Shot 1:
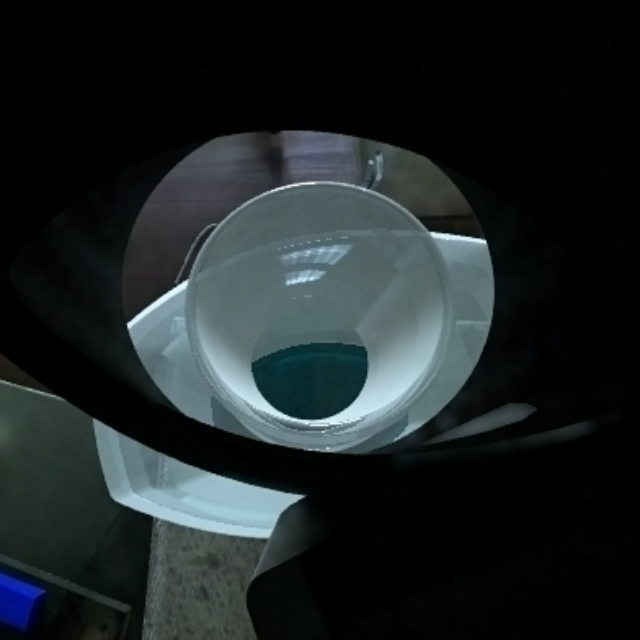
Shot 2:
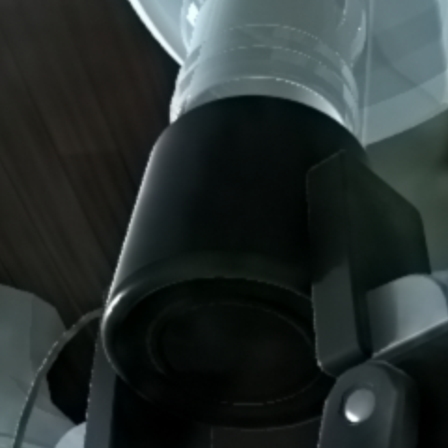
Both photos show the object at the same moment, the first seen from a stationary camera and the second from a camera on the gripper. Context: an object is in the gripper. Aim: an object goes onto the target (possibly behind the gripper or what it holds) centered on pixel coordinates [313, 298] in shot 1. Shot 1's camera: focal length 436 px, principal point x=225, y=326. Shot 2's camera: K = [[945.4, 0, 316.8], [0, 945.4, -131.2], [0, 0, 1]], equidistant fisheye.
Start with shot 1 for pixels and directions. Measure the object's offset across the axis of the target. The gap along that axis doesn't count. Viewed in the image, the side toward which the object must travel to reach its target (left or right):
Right
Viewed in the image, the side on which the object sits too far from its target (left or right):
Left
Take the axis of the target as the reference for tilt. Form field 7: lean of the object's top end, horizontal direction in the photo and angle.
Right, 4.2°
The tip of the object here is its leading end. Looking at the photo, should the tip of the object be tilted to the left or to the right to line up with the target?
To the right.
